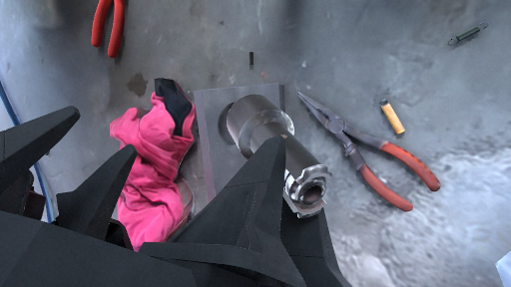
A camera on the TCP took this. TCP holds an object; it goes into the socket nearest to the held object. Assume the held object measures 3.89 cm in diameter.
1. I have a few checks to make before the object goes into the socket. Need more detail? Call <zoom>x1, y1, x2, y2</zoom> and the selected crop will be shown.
<zoom>170, 0, 430, 260</zoom>
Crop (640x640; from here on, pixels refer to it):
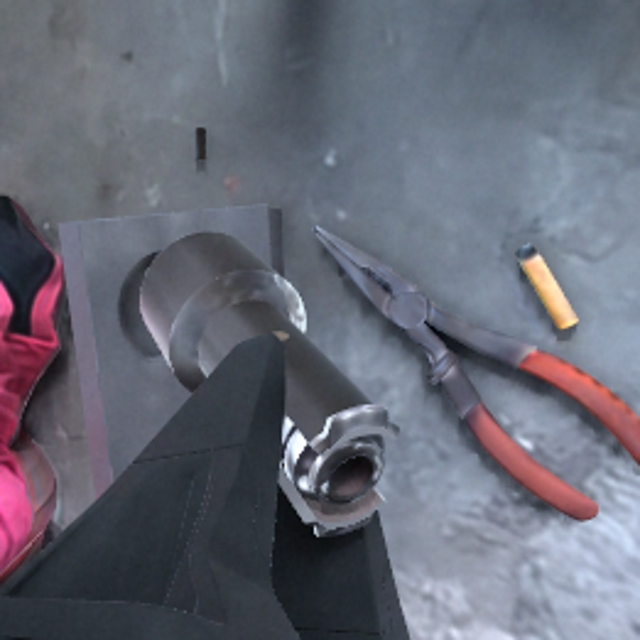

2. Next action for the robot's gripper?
Swing the object's back end 21° toward the top of the picture and 11° away from the viewer, pivoting on its leading end. Move the object 5.8 mm toward the bottom of the picture and 11.7 mm away from the viewer. Then slide it straight in.

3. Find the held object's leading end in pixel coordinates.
(202, 293)

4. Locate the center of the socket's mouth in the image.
(168, 306)

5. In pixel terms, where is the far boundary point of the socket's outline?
(213, 311)

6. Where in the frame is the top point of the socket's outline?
(174, 250)

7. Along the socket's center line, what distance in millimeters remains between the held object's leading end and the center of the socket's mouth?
37.4 mm

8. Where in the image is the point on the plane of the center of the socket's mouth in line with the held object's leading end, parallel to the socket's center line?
(142, 287)

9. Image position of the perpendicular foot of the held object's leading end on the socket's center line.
(230, 315)
